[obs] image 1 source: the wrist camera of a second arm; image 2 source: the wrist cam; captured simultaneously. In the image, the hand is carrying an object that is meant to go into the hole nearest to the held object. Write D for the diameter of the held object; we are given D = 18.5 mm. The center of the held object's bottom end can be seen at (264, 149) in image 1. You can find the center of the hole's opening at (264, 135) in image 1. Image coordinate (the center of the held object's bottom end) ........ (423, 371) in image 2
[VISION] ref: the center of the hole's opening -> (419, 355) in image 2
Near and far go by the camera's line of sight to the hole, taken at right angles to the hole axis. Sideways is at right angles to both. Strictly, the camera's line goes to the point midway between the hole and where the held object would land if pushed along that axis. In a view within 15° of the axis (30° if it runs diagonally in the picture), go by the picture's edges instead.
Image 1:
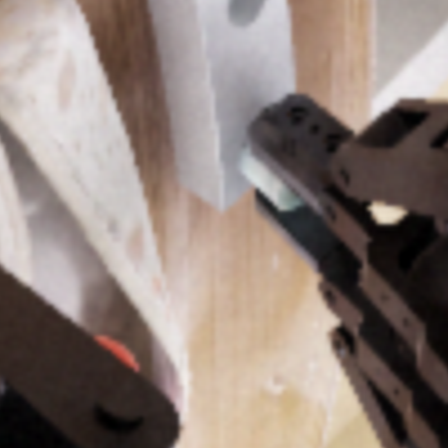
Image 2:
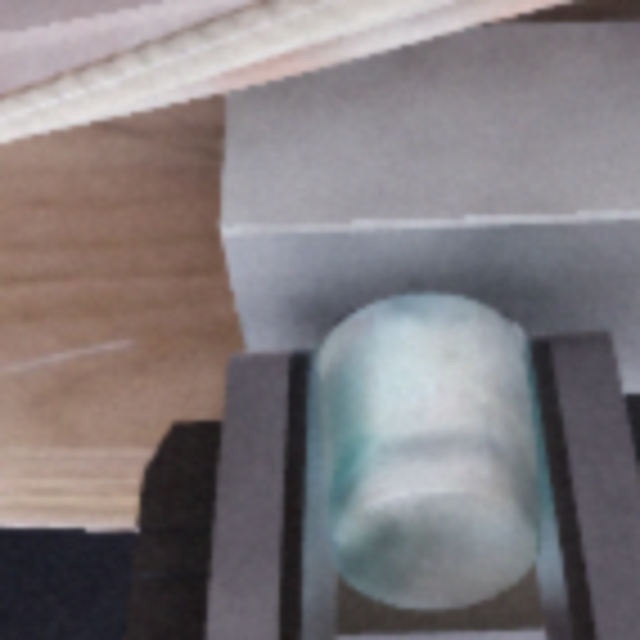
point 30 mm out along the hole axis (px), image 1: (333, 176)
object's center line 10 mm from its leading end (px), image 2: (429, 458)
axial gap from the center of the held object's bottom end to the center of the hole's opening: 4.2 mm
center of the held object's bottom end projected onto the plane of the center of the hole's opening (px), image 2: (420, 330)
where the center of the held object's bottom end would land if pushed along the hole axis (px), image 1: (254, 143)

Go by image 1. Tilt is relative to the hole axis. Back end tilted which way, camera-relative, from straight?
Toward the camera.

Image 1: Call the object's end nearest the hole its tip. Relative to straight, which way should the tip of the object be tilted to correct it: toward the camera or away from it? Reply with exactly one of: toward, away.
toward

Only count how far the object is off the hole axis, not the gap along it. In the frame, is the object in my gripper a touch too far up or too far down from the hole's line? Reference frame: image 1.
down

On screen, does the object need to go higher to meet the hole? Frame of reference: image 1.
Yes

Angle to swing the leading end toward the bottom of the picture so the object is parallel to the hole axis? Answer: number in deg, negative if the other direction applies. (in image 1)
11

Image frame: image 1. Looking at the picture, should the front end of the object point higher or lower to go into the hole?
lower

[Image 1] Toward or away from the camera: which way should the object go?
Away from the camera

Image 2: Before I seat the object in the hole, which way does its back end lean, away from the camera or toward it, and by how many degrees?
Toward the camera, by 14 degrees.

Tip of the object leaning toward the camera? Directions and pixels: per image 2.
No
